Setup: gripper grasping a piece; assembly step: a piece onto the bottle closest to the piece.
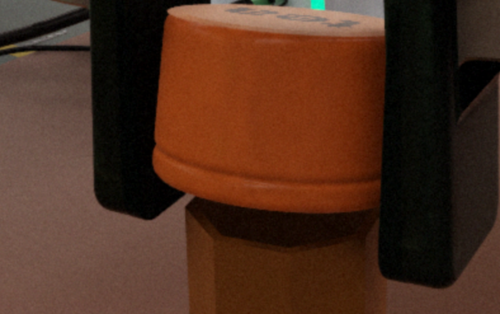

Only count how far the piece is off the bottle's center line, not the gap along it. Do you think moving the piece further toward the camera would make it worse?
Yes
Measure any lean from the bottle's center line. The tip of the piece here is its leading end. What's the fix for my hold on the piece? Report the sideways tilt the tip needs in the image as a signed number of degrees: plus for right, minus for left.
6°
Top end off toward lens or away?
away
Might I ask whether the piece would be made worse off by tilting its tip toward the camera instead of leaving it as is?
Yes
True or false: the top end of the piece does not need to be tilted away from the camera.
True
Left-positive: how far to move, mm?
-1.2 mm
